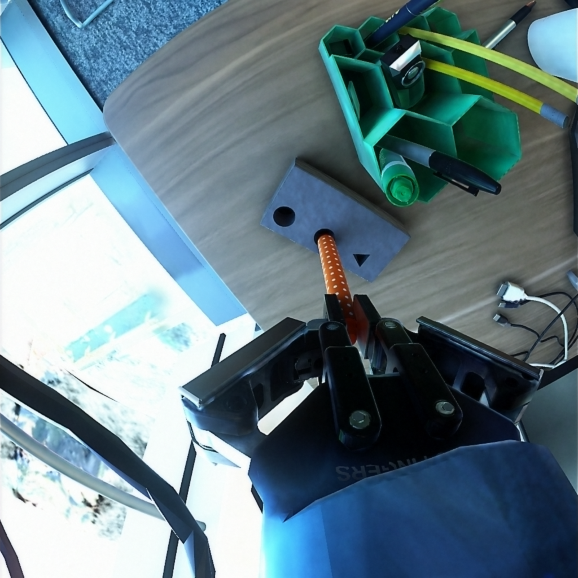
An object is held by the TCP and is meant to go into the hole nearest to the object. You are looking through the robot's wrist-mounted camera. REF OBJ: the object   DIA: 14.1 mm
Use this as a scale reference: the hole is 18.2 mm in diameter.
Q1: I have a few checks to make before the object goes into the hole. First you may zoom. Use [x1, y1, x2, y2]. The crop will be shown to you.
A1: [280, 200, 380, 300]
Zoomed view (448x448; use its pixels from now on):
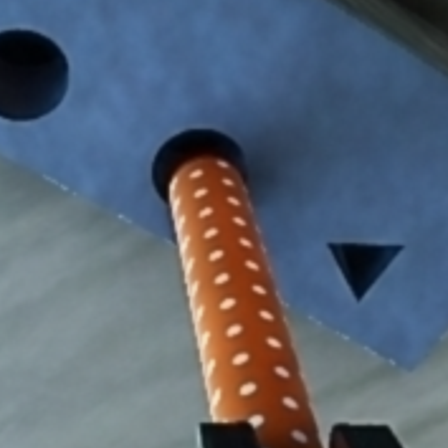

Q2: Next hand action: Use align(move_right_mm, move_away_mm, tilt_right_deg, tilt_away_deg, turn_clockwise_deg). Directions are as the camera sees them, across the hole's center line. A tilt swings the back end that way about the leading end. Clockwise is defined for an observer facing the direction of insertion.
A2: align(-0.7, -2.8, -3, 1, 0)

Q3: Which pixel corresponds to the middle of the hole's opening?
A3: (199, 172)

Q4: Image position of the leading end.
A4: (205, 187)

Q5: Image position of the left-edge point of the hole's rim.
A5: (151, 178)

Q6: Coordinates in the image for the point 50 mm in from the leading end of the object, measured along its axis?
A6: (241, 328)

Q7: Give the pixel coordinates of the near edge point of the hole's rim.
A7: (193, 129)

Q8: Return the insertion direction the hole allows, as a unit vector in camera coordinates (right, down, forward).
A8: [0.04, -0.60, 0.80]

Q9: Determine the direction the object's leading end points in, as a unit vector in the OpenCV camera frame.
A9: [-0.01, -0.58, 0.82]

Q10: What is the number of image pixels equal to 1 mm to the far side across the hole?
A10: 4.7

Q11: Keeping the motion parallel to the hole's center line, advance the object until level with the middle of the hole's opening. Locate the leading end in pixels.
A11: (205, 184)

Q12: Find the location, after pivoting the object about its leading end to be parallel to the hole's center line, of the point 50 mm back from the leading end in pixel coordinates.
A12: (225, 336)
